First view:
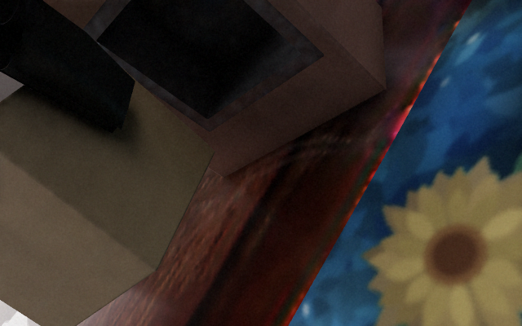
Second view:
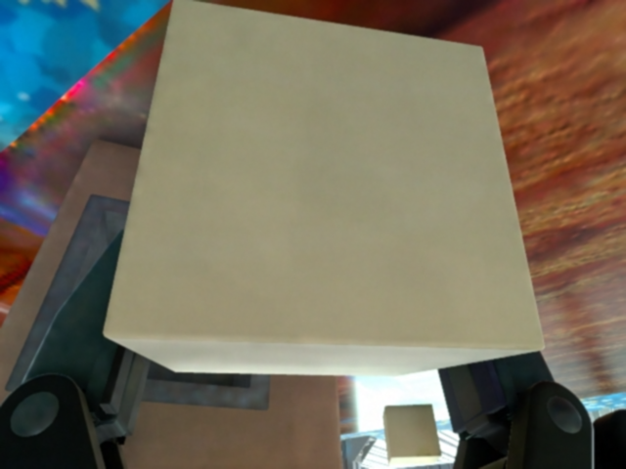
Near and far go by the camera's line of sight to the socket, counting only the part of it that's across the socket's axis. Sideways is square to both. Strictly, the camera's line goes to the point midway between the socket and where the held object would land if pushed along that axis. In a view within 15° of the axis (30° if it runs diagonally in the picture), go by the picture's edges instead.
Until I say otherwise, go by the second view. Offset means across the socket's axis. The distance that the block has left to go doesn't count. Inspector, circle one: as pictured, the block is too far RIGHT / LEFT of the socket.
Right

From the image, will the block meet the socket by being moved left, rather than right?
Yes

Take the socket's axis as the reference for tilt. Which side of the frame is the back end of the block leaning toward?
Left

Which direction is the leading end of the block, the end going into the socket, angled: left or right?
right

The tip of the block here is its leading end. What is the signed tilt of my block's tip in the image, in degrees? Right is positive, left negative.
7°

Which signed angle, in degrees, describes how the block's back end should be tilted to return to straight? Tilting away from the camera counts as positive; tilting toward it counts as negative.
+16°

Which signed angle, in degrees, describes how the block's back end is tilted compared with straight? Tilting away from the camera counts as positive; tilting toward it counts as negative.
-16°

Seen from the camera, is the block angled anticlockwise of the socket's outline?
Yes

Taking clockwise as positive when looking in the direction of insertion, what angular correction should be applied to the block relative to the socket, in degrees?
2°

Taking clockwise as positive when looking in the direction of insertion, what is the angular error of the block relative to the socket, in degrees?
-2°
